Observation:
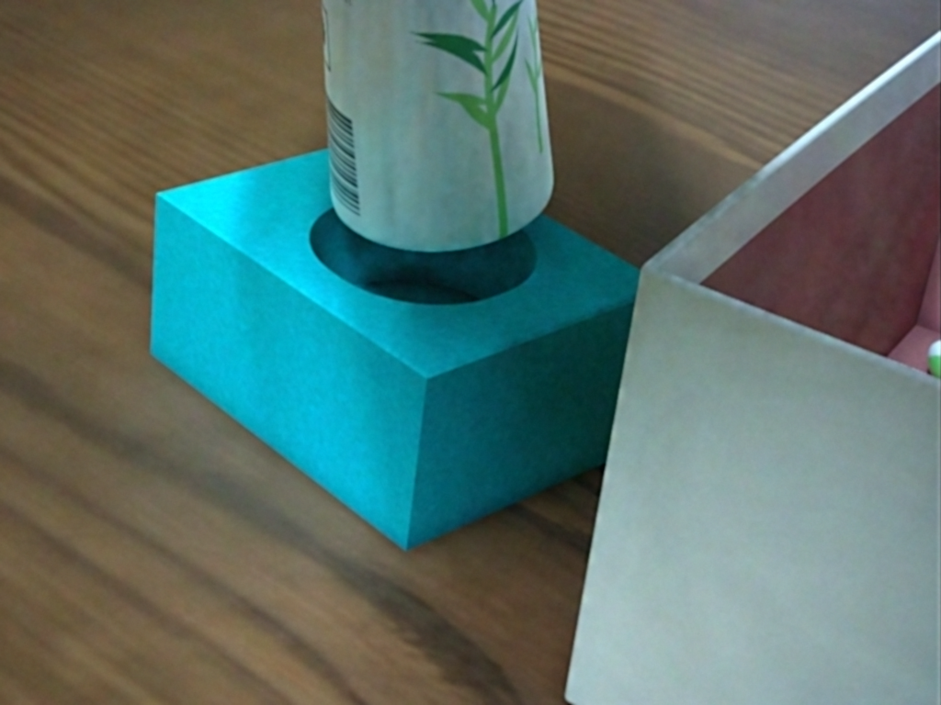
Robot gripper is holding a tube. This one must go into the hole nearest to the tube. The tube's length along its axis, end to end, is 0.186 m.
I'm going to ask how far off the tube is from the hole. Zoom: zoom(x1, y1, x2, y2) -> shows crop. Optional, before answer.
zoom(110, 0, 650, 540)
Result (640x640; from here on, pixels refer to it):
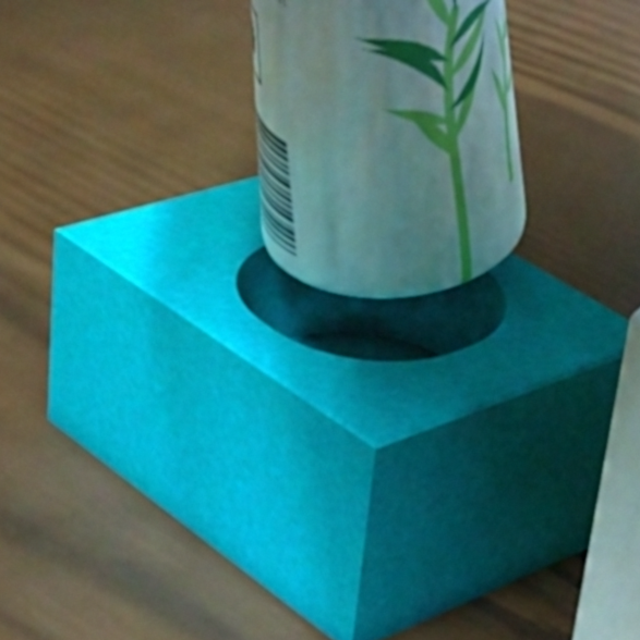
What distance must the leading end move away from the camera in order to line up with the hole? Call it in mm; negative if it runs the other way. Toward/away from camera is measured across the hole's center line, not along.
-11
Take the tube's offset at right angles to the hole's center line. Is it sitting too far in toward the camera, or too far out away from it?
Too far out away from it
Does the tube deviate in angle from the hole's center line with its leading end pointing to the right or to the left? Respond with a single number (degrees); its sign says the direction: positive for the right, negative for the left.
9.3
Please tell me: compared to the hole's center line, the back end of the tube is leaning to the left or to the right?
left
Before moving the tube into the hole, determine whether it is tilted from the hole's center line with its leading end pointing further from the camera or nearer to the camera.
further
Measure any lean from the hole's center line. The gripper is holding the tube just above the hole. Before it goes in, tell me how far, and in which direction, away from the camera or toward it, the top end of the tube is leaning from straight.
6.6 degrees, toward the camera
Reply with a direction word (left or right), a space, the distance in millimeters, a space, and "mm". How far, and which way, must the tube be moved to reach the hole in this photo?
left 3 mm
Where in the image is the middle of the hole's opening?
(371, 290)
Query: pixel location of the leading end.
(394, 228)
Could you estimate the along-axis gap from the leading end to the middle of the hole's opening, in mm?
8
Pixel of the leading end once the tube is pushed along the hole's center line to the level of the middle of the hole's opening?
(390, 264)
